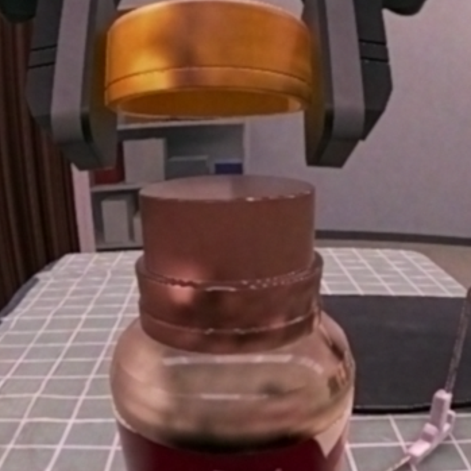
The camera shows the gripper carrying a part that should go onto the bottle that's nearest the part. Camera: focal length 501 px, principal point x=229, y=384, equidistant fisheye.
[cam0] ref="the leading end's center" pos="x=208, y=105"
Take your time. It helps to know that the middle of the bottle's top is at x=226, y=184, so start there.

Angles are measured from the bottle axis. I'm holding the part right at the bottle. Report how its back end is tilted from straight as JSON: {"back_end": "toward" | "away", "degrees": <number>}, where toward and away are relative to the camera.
{"back_end": "away", "degrees": 8}
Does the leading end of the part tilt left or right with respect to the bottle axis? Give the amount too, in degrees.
1° left
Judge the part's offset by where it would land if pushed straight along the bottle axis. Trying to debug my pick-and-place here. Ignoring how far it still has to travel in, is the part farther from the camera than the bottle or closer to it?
Farther
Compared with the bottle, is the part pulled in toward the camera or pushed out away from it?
Pushed out
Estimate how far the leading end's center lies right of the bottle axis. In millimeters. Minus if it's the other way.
-3
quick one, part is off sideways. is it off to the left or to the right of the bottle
to the left
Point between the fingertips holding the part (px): x=207, y=121
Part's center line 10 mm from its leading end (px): x=208, y=58
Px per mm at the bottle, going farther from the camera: 0.7
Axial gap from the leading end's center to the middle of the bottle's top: 16 mm
